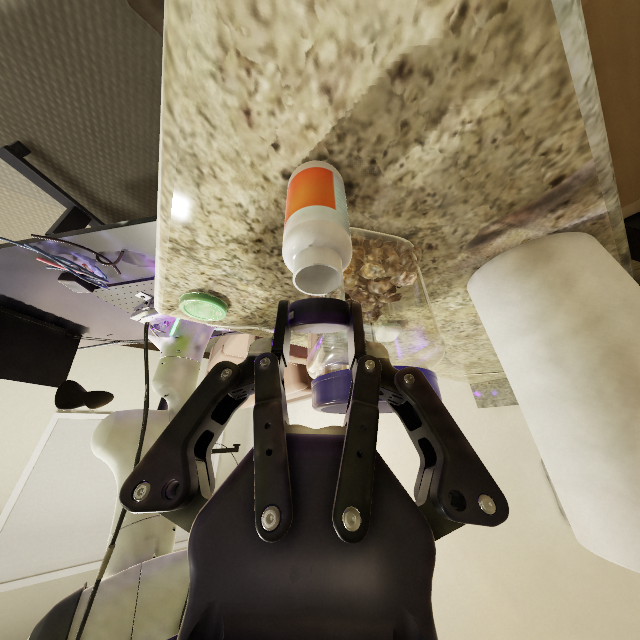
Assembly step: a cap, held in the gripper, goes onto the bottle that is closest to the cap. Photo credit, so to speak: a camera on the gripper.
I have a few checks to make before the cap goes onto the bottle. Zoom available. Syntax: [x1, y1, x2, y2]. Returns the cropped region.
[260, 250, 380, 370]
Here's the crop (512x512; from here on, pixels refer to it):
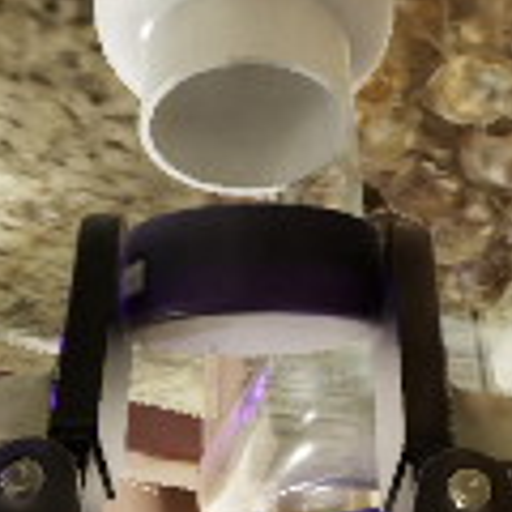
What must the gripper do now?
Swing the cap's back end 16° closer to the camera, pivoting on its leading end. Move the cap 0.005 m closer to the camera. Then guide it straight on.
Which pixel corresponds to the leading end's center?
[250, 241]
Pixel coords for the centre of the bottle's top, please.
[247, 133]
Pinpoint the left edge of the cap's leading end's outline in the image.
[121, 244]
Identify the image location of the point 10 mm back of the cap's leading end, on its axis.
[252, 305]
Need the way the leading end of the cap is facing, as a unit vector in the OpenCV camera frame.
[-0.02, -0.98, 0.22]
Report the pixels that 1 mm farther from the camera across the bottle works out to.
4.0
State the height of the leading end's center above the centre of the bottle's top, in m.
0.017 m
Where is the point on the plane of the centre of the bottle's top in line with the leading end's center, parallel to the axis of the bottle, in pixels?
[249, 153]
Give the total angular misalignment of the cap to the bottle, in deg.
16°
